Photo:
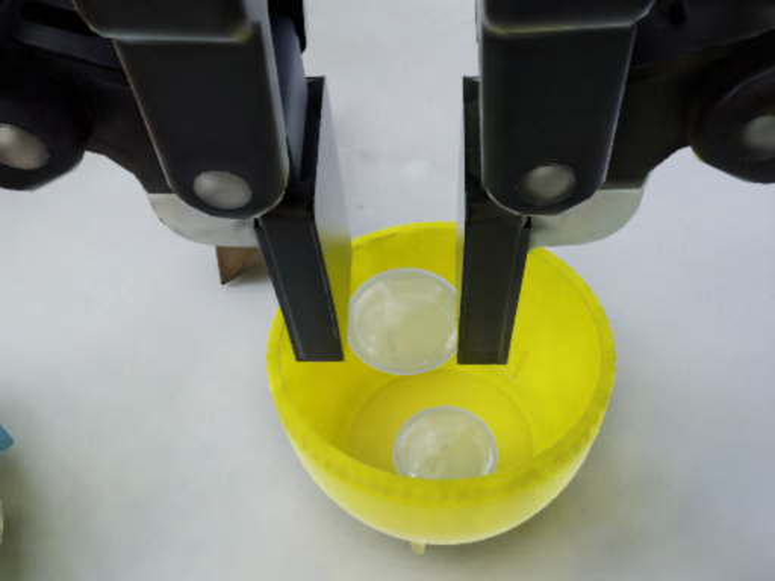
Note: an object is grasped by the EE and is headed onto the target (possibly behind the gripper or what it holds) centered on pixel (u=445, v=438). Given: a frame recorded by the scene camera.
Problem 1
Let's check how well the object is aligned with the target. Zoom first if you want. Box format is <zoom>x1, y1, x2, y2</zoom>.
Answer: <zoom>260, 220, 560, 520</zoom>
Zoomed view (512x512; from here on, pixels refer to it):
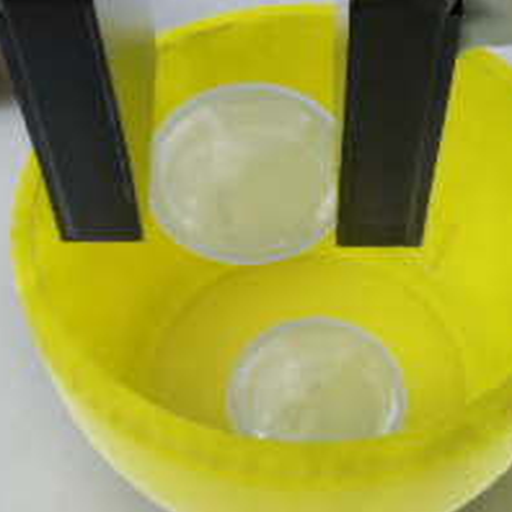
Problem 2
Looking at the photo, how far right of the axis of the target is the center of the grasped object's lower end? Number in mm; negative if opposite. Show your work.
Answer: Leading end at (250, 189), target at (315, 372)
Gap along the axis ≈ 33.8 mm
Pushed straight on, it lands at (261, 388)
Its miss has a component of 54.3 px left
Scale that way ≈ 9.2 px/mm
Offset = 54.3 / 9.2 = 5.9 mm
Answer: -5.9
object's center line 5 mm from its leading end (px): (248, 151)
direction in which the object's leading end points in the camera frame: [0.05, 0.72, 0.70]
